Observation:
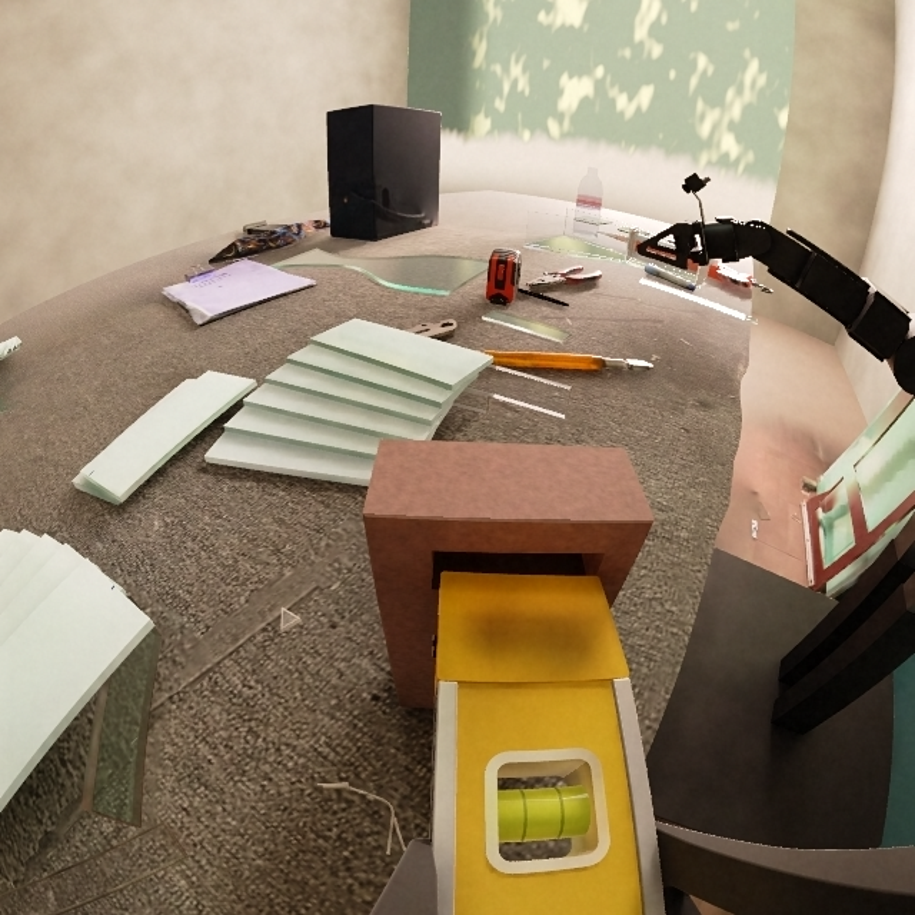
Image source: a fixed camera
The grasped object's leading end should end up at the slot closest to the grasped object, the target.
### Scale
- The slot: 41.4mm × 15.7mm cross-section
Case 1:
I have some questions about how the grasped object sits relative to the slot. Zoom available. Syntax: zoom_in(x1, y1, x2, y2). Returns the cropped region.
zoom_in(230, 415, 730, 915)
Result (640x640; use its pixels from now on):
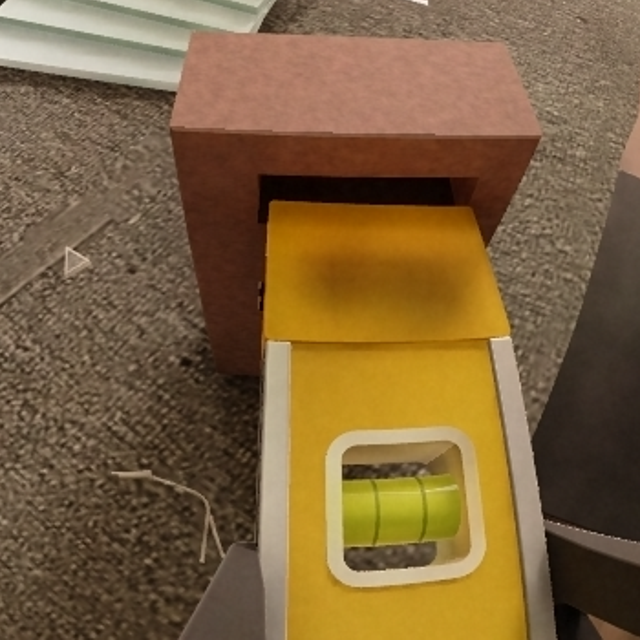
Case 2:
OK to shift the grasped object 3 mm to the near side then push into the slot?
Not yet. Turn the grasped object 2° counterclockwise, as seen from its rear end. Then make that move, and slide it straight in.
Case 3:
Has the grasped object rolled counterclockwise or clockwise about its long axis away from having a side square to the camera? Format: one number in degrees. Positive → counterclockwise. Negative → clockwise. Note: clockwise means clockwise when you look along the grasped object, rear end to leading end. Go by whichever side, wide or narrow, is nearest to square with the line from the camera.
-13
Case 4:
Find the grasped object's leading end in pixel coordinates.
[370, 216]
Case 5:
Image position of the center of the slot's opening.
[366, 202]
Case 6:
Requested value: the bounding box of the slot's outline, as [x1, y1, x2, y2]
[257, 174, 479, 224]
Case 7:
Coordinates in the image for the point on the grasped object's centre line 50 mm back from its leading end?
[390, 477]
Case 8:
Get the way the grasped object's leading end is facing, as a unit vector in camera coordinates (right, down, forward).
[0.01, -0.62, 0.78]
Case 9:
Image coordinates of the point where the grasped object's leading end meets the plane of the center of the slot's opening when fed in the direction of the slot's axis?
[369, 210]
